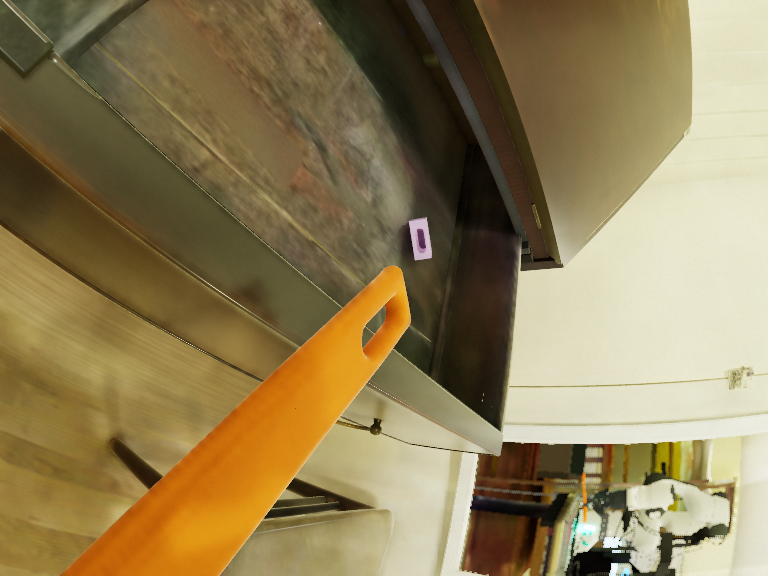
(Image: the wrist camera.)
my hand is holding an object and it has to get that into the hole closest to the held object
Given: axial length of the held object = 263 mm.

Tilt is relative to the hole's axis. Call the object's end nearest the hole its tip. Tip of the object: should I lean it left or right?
Left.
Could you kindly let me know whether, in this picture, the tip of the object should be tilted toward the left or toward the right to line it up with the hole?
The tip should be tilted toward the left.
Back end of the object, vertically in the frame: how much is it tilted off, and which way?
11.2°, down
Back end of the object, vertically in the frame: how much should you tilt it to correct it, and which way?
11.2°, up
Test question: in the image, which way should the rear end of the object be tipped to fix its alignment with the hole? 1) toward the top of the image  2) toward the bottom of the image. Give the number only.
1
